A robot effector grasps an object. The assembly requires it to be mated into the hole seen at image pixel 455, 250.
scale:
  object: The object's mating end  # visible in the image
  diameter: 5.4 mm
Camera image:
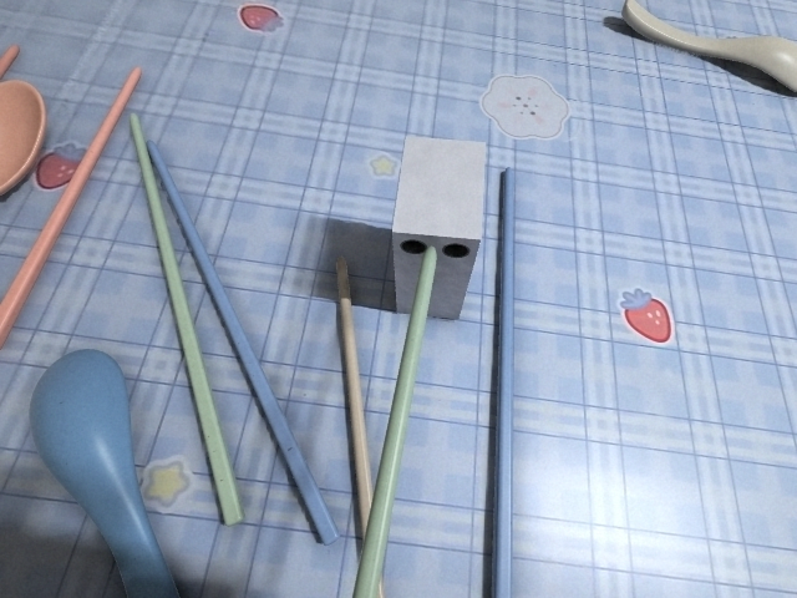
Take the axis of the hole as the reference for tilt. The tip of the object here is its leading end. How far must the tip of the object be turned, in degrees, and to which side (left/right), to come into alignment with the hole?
4 degrees, left
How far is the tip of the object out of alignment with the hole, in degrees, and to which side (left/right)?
4 degrees, right
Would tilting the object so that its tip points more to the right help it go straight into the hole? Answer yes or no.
no
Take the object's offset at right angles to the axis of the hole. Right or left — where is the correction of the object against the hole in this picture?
Right
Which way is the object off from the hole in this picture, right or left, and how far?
Left, 8.8 mm
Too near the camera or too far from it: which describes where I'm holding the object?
Too near the camera.
